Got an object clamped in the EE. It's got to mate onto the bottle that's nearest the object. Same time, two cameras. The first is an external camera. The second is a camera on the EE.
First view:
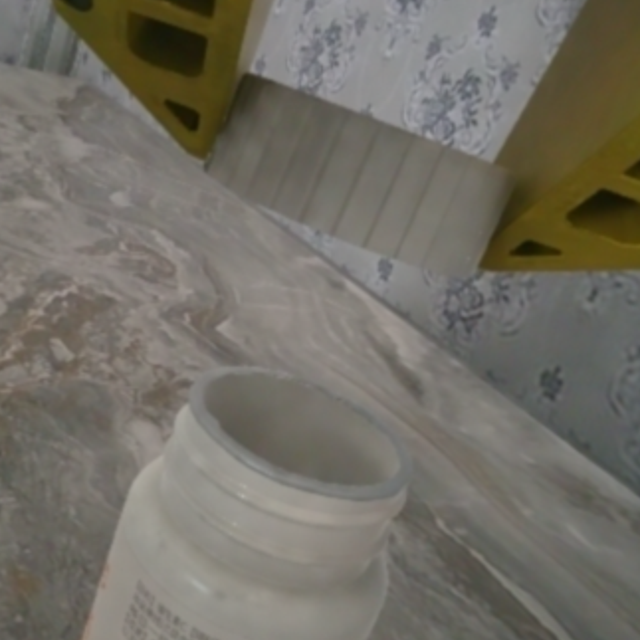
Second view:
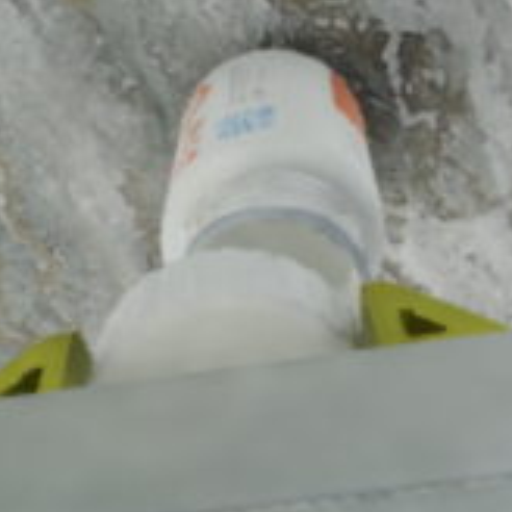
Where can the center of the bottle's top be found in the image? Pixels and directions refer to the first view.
(300, 423)

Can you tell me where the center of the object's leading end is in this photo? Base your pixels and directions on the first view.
(334, 219)

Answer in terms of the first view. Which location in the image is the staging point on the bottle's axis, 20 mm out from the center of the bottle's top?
(346, 308)

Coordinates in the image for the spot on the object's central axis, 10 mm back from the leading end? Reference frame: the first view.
(362, 154)

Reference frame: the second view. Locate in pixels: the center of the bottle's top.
(273, 298)

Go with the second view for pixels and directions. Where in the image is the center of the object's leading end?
(232, 377)

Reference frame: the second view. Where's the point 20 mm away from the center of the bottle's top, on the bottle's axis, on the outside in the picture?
(274, 359)

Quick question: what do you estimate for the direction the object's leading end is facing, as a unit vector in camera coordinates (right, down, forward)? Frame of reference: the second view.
[-0.02, -0.43, 0.90]

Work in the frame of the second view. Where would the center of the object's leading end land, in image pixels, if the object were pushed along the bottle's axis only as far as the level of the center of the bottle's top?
(237, 278)

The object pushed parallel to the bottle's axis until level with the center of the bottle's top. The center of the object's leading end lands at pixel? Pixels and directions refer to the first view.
(266, 398)

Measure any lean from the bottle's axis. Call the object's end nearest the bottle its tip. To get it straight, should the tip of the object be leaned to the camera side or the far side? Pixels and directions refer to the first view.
Lean it 7.1° to the far side.

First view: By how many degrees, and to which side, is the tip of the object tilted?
2.5° to the left

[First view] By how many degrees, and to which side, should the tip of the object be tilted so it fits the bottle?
2.5° to the right

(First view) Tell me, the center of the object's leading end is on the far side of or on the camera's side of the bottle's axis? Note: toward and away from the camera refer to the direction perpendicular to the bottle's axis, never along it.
Far side

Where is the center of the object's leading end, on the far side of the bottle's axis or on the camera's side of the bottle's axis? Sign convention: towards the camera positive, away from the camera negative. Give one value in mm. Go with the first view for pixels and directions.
-4

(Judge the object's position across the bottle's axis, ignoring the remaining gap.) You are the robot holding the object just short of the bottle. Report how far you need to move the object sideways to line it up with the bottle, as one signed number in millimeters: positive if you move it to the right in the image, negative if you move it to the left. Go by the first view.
+6 mm

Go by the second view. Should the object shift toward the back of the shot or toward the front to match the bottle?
Toward the back

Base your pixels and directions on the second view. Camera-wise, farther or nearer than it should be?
Nearer
